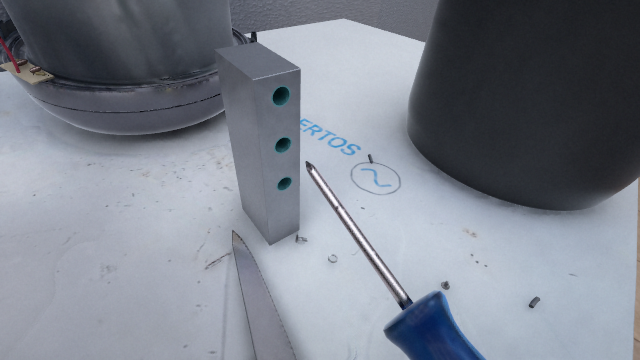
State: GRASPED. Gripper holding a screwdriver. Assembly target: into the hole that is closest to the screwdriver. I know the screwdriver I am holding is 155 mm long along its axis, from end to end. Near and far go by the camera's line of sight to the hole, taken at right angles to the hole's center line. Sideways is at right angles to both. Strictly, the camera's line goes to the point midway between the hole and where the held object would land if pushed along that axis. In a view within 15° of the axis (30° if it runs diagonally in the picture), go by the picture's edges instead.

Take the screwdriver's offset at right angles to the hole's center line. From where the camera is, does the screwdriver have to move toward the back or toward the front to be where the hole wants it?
back
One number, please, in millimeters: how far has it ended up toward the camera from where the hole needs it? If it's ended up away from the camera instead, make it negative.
+1.3 mm
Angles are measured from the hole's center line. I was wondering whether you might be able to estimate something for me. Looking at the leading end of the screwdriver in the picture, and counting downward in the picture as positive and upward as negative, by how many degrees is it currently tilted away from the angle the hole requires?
-10.6°
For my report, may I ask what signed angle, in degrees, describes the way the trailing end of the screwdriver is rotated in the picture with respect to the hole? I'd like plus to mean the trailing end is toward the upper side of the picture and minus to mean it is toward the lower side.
-10.6°
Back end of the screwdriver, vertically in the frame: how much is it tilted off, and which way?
10.6°, down
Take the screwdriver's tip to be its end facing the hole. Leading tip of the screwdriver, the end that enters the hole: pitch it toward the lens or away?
Away
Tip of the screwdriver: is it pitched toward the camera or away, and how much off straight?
Toward, 8.0°
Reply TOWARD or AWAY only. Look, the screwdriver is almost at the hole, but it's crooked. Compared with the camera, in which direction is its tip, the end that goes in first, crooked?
TOWARD
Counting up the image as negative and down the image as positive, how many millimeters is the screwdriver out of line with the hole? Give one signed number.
-1.7 mm
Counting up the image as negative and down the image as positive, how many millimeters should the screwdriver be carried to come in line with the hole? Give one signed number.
+1.7 mm
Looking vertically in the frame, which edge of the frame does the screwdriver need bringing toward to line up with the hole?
The bottom edge
